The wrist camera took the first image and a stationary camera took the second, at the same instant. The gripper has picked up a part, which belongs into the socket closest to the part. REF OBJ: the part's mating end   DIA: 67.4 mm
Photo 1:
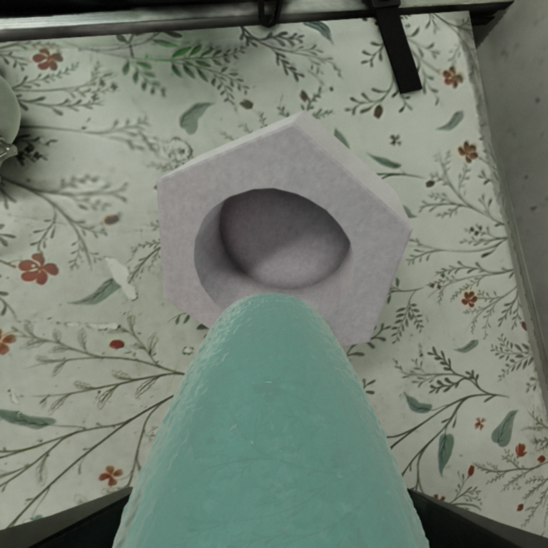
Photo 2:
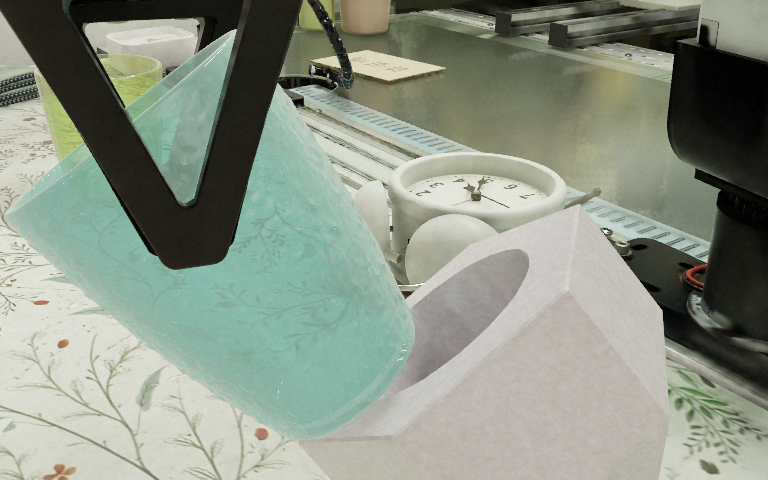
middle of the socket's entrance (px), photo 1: (271, 268)
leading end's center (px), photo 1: (270, 337)
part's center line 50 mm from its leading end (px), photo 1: (270, 441)
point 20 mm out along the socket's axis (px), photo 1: (261, 294)
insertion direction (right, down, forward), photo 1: [0.17, -0.51, 0.84]
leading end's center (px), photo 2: (346, 374)
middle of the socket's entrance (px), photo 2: (439, 321)
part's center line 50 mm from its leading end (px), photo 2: (241, 255)
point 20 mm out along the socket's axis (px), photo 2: (399, 273)
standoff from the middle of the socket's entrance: 0.008 m
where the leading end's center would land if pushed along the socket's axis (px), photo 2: (362, 392)
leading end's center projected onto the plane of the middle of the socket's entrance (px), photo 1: (273, 327)
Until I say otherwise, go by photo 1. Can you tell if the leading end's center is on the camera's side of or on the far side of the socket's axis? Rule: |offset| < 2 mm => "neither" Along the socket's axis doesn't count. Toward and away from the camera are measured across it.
far side
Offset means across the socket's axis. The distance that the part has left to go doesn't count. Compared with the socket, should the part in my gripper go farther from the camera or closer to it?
It should go closer to the camera.
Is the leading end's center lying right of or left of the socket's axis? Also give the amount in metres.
right, 0.009 m
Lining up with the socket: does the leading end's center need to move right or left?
left
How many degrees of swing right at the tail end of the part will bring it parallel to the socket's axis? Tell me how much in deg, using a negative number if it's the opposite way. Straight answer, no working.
-10
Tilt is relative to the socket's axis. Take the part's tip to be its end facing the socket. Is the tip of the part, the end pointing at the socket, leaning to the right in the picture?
No
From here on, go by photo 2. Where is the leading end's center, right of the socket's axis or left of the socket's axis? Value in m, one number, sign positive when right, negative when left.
-0.032
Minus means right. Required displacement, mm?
-32 mm
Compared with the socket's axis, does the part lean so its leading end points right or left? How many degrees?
left, 1 degree
